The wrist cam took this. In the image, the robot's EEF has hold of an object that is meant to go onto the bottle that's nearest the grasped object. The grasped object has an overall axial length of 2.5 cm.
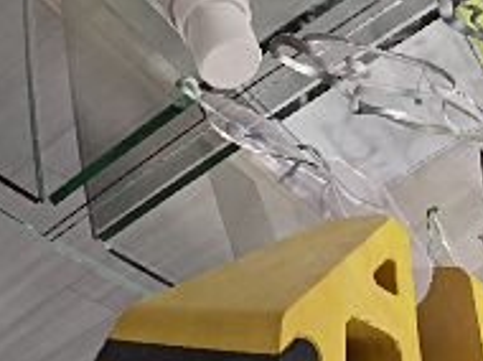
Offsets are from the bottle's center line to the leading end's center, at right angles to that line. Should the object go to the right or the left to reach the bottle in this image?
The left

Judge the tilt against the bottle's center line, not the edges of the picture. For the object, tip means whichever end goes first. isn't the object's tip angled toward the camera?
no

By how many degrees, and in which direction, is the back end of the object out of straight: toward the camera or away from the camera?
12°, toward the camera

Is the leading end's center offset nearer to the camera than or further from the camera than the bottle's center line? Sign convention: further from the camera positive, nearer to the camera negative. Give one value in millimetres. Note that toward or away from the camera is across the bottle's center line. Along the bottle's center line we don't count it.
13

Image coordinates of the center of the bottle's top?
(231, 65)

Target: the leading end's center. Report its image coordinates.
(337, 197)

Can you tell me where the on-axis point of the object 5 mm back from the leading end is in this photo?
(346, 214)

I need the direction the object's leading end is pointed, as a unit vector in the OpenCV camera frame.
[-0.37, -0.54, 0.75]

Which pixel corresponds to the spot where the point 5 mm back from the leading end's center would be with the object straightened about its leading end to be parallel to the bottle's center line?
(347, 218)

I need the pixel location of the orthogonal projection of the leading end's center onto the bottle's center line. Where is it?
(273, 176)

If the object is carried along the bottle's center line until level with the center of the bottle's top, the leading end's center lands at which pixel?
(289, 91)
